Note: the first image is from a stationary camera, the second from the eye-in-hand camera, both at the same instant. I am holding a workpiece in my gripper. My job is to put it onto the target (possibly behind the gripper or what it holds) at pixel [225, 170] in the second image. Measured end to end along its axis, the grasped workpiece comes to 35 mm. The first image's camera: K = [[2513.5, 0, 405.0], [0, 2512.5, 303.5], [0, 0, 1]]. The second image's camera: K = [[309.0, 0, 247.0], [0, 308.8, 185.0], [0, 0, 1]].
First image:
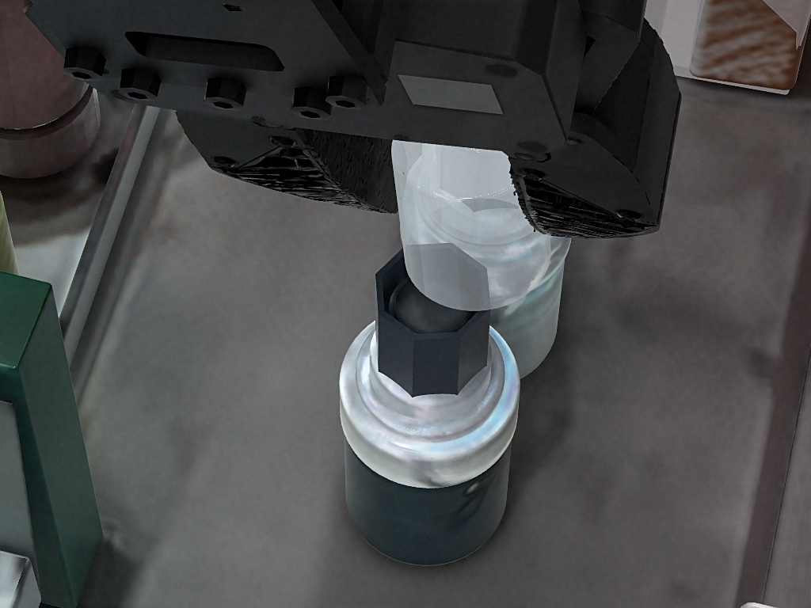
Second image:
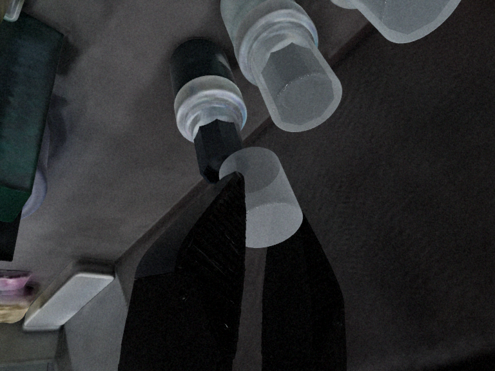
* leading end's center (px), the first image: (477, 253)
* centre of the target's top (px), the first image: (432, 290)
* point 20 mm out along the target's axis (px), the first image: (434, 239)
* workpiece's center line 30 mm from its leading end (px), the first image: (469, 159)
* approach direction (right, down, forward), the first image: [-0.01, 0.53, 0.85]
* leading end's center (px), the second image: (249, 171)
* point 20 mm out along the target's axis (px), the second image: (233, 202)
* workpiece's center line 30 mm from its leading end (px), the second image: (265, 217)
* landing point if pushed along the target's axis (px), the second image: (247, 164)
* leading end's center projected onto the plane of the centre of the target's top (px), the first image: (476, 265)
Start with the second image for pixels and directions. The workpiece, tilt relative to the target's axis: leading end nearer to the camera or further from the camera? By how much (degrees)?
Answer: further, 8 degrees
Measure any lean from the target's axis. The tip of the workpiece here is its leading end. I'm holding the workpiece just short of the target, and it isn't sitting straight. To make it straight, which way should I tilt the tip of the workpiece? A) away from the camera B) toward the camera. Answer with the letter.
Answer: B
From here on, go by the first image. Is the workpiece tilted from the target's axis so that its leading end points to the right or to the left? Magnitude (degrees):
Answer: right, 5 degrees
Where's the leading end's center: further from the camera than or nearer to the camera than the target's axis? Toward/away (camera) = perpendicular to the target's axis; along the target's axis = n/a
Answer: further
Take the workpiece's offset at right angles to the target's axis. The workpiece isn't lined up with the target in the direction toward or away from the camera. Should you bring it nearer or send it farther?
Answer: Nearer
